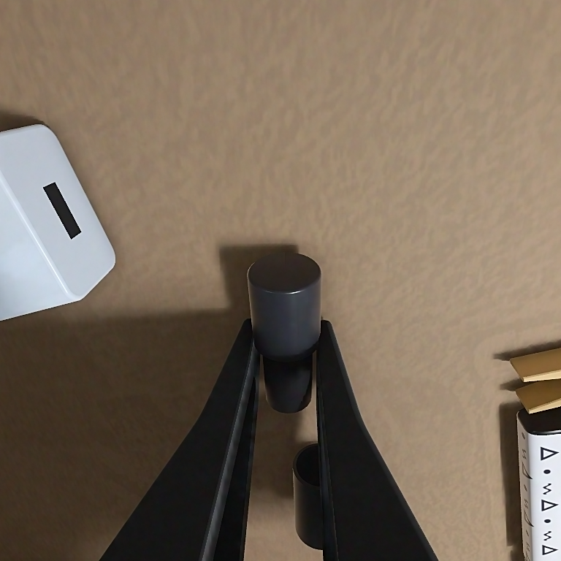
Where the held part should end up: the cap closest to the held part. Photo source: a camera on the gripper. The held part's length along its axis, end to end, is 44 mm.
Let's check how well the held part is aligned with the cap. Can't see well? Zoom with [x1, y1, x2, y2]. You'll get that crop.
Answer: [190, 210, 510, 530]
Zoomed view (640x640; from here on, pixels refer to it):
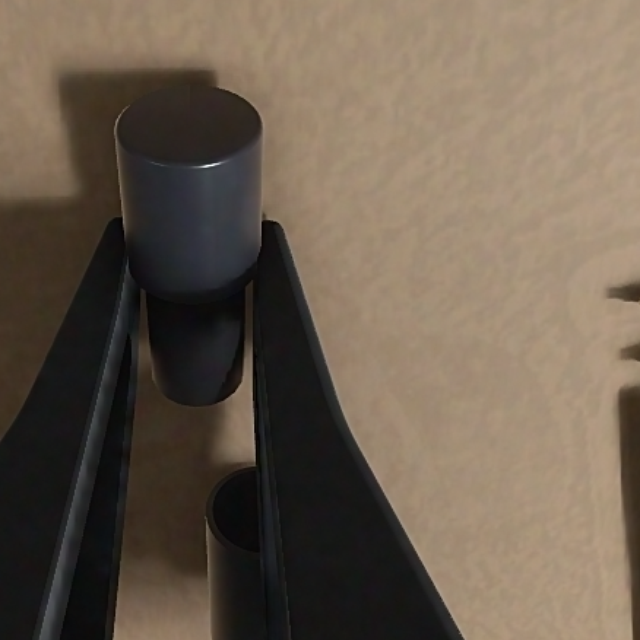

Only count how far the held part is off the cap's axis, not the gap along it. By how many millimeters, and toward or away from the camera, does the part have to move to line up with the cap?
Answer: 4 mm toward the camera.

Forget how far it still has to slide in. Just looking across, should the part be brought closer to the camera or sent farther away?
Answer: closer

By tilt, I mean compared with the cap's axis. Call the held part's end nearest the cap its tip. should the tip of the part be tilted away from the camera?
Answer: no

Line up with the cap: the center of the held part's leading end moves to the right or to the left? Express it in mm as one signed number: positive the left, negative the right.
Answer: -9

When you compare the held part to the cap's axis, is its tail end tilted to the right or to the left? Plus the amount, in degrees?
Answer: right, 1°

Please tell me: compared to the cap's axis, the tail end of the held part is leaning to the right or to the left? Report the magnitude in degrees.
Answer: right, 1°

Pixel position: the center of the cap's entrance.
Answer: (262, 509)

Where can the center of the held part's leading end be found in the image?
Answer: (197, 368)

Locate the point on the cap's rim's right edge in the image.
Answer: (312, 509)

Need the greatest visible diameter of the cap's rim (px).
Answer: 100 px

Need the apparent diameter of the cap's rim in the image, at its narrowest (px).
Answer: 82 px

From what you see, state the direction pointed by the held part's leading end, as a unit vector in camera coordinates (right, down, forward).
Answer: [0.04, 0.82, 0.57]

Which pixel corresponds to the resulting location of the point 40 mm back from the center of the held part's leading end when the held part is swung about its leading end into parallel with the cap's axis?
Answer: (187, 122)

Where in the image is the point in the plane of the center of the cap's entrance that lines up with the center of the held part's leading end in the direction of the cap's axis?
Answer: (203, 490)

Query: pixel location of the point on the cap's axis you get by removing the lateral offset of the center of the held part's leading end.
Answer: (262, 385)
